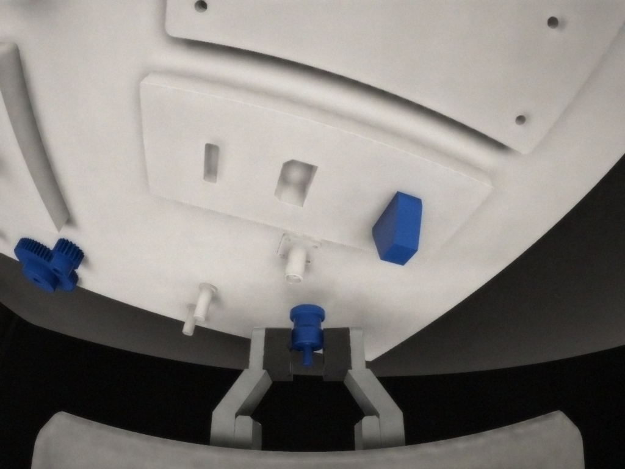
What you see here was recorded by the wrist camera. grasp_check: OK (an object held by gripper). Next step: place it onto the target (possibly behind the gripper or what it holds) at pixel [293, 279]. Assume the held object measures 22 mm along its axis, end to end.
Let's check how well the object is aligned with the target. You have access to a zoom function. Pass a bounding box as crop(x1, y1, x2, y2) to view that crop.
crop(230, 260, 380, 410)
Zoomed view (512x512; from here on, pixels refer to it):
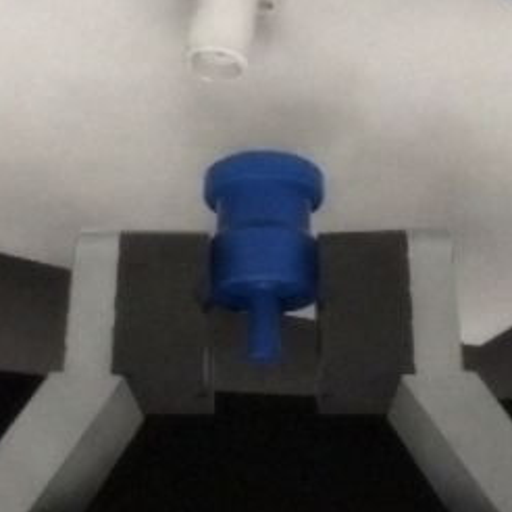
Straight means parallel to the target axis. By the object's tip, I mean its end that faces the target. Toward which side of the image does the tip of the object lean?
Left
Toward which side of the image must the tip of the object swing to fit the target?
Right
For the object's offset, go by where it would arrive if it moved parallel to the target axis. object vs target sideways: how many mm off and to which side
7.6 mm, right
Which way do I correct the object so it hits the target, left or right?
left
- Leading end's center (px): (263, 175)
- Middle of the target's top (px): (215, 67)
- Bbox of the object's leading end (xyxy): [203, 149, 323, 199]
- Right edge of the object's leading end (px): (323, 177)
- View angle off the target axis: 60°
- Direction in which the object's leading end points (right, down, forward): [0.00, -0.78, 0.62]
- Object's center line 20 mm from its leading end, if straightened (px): (243, 336)
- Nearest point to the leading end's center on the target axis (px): (199, 168)
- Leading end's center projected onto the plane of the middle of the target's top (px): (276, 73)
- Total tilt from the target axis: 6°
